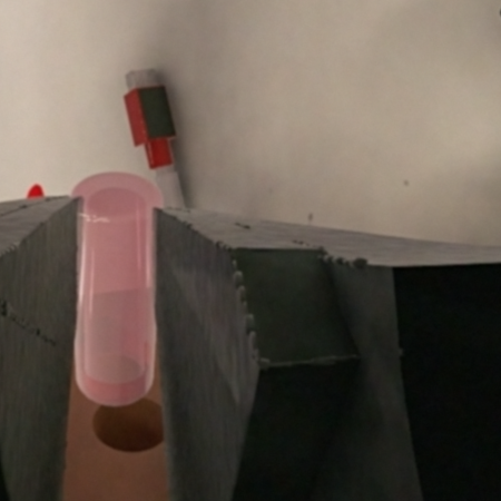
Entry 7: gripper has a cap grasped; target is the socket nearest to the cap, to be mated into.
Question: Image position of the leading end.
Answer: (114, 376)
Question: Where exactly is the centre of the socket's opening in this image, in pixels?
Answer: (131, 422)
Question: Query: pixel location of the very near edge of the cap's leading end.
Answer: (113, 406)
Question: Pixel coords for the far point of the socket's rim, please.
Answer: (131, 395)
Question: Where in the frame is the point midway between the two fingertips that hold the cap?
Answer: (116, 200)
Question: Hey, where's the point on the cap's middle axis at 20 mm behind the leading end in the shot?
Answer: (115, 295)
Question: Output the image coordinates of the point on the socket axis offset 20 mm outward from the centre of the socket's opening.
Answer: (134, 346)
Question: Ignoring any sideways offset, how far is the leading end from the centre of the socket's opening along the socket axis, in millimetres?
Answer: 12.9 mm
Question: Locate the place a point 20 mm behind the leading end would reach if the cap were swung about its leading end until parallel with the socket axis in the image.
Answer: (116, 285)
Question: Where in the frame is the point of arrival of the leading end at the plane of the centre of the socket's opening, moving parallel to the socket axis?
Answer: (113, 423)
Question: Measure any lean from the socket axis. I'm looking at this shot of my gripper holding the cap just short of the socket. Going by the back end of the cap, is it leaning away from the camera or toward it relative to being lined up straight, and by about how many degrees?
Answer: Toward the camera, 7°
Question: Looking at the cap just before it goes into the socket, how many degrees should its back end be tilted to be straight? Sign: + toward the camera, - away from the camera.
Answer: -7°
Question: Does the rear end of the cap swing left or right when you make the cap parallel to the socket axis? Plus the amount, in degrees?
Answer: 0°
